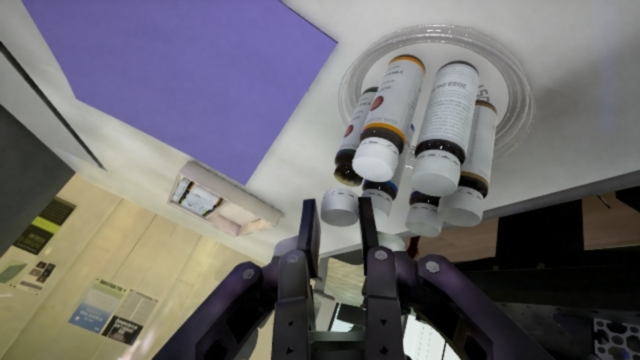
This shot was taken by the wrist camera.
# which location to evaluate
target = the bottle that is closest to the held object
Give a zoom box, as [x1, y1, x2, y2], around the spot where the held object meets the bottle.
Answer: [300, 130, 400, 230]
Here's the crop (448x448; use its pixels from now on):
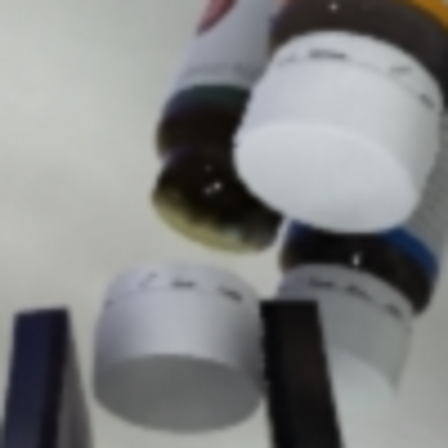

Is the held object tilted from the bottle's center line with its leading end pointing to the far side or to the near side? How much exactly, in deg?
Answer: 8° to the far side

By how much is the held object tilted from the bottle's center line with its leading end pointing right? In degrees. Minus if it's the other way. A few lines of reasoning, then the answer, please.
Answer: Leading end at (182, 304)
10 mm back along its center line: (177, 372)
If it were straight, that would be at (156, 371)
The difference has a component of 19.8 px right
At about 7.97 px/mm, that's 19.8 / 7.97 = 2.5 mm
Its rear end leans asin(2.5 / 10) = 14° that way, so its leading end points left
So: -14

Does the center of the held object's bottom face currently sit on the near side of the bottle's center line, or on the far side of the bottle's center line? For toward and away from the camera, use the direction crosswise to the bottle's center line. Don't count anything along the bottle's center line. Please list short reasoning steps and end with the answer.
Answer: Leading end at (182, 304), bottle at (213, 217)
Gap along the axis ≈ 15.4 mm
Pushed straight on, it lands at (219, 206)
Its miss has a component of 11.6 px to the near side
Scale that way ≈ 3.53 px/mm
Offset = 11.6 / 3.53 = 3.3 mm
So: near side
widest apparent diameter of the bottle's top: 133 px
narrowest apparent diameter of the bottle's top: 63 px
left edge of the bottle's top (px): (151, 193)
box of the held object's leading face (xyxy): [103, 260, 261, 344]
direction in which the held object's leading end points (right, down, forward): [0.10, -0.82, 0.57]
